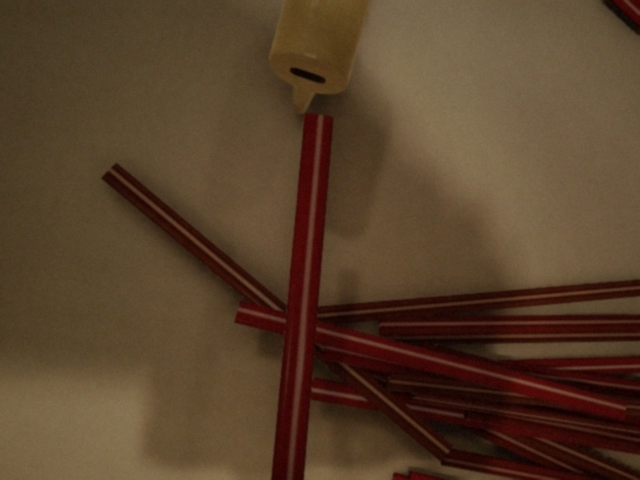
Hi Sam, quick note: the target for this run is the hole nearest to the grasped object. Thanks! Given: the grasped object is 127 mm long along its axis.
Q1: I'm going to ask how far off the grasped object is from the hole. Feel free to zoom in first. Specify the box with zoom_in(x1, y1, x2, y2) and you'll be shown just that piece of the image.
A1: zoom_in(170, 30, 440, 300)
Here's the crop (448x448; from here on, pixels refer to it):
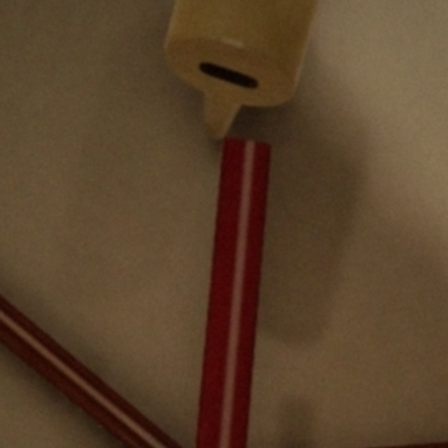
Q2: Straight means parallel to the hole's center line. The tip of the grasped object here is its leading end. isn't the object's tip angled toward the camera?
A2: no
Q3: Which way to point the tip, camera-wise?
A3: Toward the camera.
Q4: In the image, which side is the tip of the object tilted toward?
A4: Left
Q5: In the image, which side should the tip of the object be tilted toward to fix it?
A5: Right
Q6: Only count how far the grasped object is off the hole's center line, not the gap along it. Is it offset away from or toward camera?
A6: Toward
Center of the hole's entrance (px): (228, 75)
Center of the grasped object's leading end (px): (247, 143)
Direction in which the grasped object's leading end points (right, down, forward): [0.08, -0.99, 0.10]
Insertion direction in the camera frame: [0.26, -0.97, -0.02]
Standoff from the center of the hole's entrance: 10 mm
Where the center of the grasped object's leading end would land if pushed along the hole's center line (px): (268, 62)
